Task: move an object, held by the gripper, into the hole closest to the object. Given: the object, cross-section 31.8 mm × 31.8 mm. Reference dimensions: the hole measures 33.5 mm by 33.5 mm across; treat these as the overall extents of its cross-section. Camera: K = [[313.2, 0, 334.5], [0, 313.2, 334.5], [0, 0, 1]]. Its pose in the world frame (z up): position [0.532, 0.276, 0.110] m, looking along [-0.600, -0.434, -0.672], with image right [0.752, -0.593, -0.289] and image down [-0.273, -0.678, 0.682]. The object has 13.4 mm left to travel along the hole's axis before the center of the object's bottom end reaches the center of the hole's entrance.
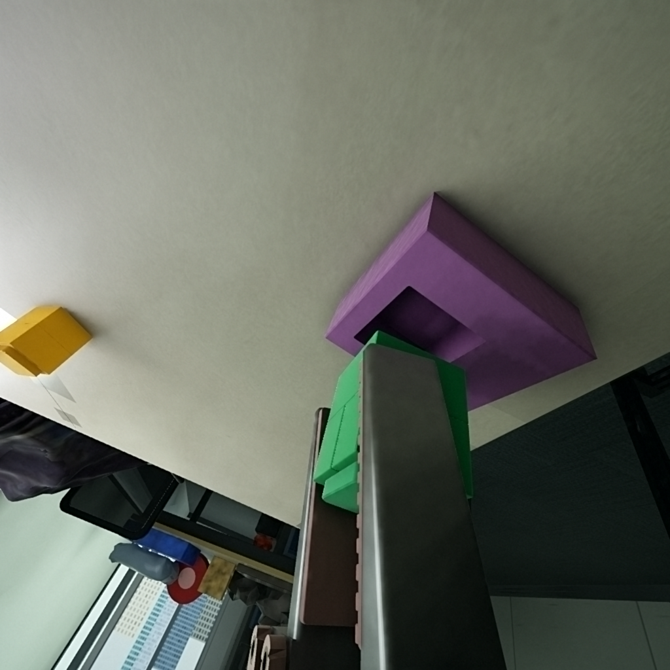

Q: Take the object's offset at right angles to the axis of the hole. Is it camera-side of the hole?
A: No.
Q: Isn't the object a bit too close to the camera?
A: No
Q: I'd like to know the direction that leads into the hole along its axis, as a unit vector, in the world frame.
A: [0.00, 0.00, -1.00]
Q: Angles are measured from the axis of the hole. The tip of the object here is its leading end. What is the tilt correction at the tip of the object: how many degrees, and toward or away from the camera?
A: 3° away from the camera
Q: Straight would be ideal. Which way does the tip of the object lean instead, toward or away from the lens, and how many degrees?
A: Toward the lens, 3°
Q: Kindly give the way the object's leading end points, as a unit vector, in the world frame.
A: [-0.03, 0.08, -1.00]
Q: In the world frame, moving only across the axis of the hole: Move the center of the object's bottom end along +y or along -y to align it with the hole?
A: +y
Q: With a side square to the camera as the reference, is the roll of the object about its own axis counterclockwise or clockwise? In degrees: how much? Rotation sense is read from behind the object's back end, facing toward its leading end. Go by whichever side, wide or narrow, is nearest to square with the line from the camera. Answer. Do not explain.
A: 27° clockwise
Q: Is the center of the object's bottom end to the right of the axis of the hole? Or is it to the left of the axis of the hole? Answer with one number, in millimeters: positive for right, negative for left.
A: -3.8
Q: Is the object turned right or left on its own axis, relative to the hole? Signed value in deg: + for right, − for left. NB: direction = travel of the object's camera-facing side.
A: -8
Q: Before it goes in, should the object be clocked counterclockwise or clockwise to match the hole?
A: clockwise
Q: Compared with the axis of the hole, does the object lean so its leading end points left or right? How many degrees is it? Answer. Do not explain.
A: 4° left
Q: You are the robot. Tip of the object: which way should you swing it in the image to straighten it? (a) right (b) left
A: a
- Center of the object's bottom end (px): (396, 373)
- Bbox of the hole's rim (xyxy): [352, 285, 486, 380]
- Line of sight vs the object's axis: 54°
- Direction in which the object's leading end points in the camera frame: [0.22, -0.72, 0.65]
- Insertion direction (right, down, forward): [0.29, -0.68, 0.67]
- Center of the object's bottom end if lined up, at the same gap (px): (409, 366)
